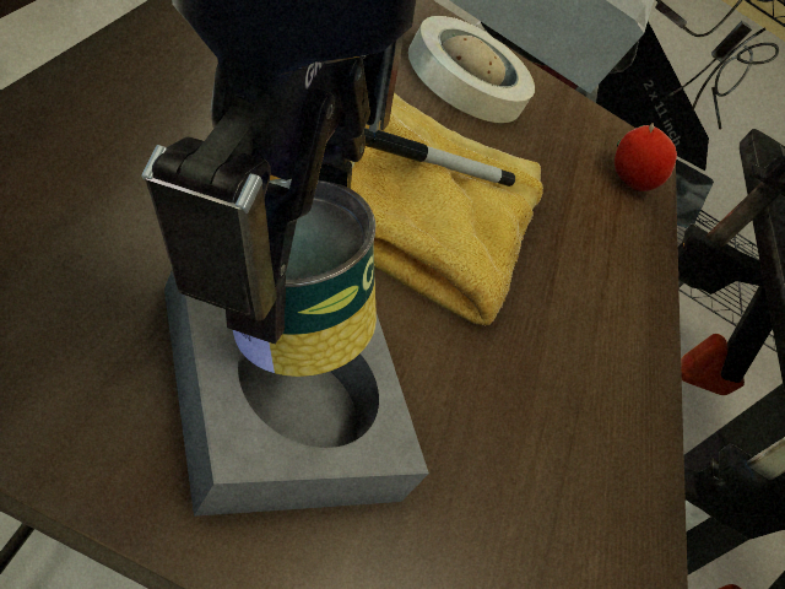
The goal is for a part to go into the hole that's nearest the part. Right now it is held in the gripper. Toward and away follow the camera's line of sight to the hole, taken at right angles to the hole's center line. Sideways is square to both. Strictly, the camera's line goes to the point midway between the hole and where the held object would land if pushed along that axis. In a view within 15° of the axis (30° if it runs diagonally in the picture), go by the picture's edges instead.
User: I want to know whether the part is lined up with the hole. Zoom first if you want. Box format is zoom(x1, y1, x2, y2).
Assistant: zoom(90, 210, 440, 560)
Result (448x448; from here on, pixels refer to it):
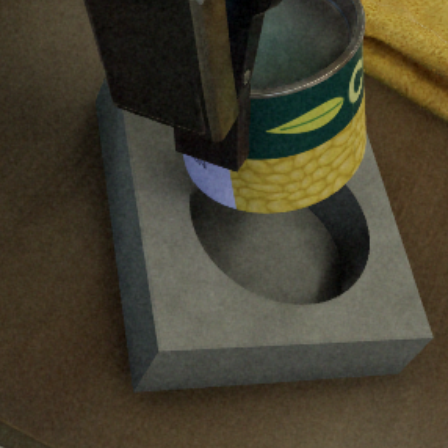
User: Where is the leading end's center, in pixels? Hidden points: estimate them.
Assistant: (275, 143)
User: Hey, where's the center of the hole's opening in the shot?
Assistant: (282, 219)
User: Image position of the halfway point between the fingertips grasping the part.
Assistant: (259, 95)
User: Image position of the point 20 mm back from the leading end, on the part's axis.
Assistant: (270, 102)
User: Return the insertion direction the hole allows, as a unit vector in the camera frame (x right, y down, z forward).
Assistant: [-0.44, 0.63, 0.64]
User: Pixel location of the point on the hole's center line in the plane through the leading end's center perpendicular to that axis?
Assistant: (299, 193)
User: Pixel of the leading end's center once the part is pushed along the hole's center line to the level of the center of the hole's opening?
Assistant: (259, 168)
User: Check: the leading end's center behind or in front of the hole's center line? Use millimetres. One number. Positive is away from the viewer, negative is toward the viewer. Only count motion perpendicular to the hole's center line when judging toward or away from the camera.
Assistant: 14.4
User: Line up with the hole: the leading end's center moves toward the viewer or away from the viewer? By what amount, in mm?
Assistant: 14.4 mm toward
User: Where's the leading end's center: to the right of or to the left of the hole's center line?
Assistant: Left
